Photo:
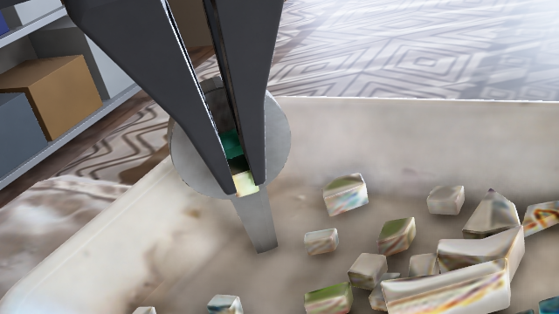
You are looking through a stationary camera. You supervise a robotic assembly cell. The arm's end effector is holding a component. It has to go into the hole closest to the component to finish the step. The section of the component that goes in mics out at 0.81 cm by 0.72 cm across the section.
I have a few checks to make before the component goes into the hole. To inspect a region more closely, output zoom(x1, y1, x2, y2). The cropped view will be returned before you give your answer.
zoom(180, 110, 280, 210)
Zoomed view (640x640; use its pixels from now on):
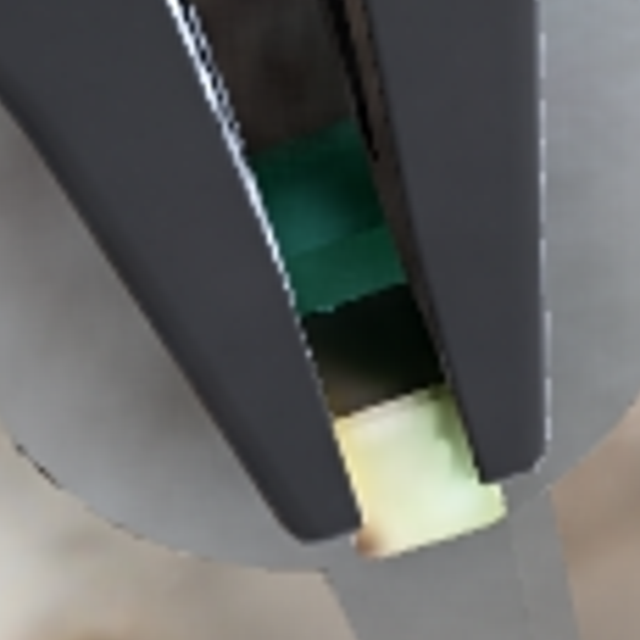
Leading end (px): (374, 363)
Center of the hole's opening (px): (331, 225)
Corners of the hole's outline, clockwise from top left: (232, 176), (378, 125), (428, 274), (285, 324)
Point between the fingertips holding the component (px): (405, 460)
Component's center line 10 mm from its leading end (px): (407, 451)
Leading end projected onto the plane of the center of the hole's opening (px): (346, 294)
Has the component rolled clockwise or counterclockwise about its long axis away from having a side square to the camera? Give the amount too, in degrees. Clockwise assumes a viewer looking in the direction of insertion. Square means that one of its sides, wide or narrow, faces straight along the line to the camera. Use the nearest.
1 degree clockwise
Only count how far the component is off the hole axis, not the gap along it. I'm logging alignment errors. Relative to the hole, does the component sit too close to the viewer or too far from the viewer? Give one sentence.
It sits too far from the viewer.
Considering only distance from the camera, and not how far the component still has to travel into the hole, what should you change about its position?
Move it closer to the camera
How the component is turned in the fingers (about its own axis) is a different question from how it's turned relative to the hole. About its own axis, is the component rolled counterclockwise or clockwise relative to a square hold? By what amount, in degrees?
1 degree counterclockwise
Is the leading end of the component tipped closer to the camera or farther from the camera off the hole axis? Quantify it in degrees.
1 degree closer
